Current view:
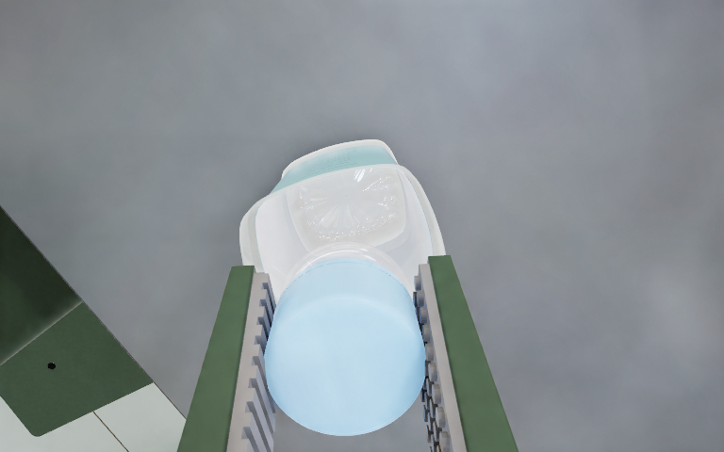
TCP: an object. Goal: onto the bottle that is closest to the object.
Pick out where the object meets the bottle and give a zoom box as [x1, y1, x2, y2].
[200, 162, 490, 452]
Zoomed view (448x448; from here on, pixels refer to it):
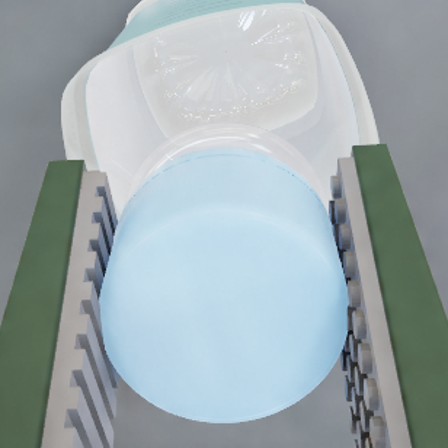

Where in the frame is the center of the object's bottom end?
x=224, y=247

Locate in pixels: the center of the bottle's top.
x=225, y=222

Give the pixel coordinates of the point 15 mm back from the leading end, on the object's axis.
x=224, y=305

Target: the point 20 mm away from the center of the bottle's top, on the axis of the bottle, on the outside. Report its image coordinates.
x=225, y=282

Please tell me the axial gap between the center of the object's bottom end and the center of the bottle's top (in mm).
14 mm

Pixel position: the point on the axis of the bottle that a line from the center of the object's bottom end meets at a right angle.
x=225, y=262

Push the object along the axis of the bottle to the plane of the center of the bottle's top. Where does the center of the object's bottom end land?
x=225, y=209

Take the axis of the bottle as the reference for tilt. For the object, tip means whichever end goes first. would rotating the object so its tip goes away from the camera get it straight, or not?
yes

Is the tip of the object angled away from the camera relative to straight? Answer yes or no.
no

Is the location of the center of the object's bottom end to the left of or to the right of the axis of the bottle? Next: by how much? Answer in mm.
0 mm

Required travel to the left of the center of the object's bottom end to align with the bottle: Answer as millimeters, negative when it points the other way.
0

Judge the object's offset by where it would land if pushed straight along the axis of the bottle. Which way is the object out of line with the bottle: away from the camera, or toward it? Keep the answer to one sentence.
It is out of line toward the camera.

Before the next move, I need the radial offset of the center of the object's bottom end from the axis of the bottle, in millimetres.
2 mm
